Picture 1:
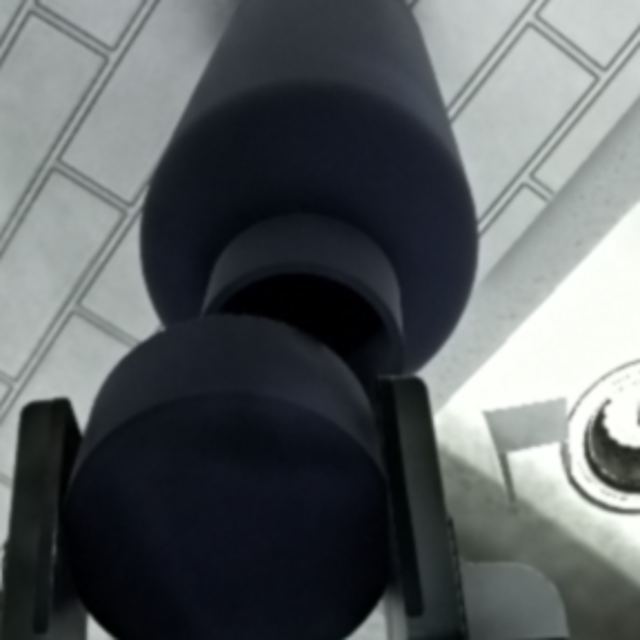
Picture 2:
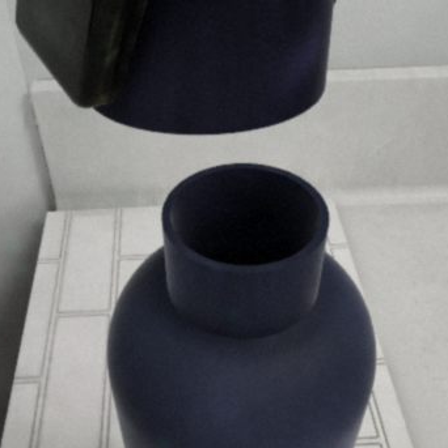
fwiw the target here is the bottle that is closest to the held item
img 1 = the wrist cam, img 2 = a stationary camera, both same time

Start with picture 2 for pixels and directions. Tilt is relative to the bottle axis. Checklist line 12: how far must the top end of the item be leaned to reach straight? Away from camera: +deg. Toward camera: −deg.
-9°
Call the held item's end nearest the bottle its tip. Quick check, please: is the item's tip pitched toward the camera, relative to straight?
Yes
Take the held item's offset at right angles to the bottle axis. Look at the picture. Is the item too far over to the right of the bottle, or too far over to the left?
left
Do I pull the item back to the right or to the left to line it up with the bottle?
right
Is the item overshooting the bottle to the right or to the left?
left
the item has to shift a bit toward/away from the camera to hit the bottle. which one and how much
away, 3.1 mm
